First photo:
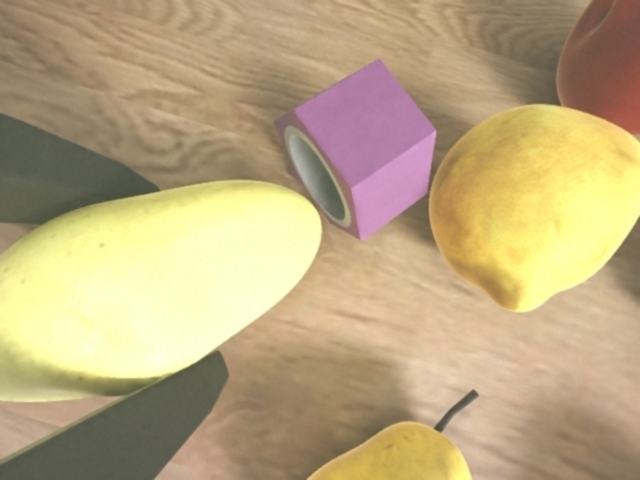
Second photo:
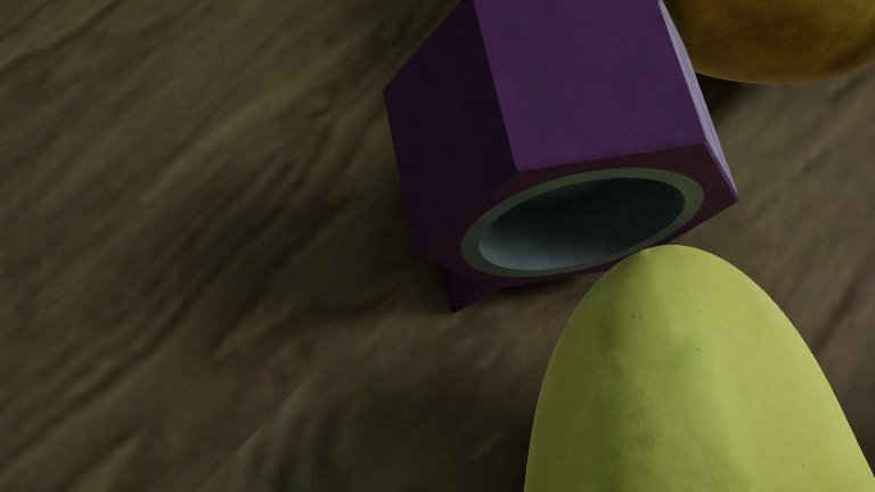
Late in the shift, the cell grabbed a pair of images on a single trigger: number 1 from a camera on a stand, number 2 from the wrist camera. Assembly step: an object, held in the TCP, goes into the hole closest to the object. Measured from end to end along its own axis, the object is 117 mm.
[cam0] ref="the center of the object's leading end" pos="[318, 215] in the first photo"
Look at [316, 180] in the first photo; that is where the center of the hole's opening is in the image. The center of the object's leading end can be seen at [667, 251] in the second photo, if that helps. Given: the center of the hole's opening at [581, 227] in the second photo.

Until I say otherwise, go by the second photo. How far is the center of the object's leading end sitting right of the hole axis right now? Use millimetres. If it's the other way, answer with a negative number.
13
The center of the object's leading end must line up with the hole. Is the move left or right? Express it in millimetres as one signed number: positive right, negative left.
-13
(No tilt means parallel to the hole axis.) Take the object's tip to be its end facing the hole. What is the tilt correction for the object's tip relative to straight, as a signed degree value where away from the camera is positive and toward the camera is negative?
-4°
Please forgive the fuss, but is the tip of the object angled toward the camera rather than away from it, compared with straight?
No
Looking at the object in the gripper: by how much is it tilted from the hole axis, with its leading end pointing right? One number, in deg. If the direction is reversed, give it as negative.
12
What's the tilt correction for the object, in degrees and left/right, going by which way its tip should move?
12° left
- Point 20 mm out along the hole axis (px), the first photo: [273, 208]
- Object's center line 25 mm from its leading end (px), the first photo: [253, 241]
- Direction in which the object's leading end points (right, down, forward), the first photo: [0.91, -0.38, 0.14]
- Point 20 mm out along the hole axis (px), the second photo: [611, 335]
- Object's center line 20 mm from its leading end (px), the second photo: [676, 366]
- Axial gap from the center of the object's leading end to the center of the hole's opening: 8 mm
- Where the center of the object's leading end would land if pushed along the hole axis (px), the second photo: [653, 208]
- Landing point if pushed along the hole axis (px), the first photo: [336, 203]
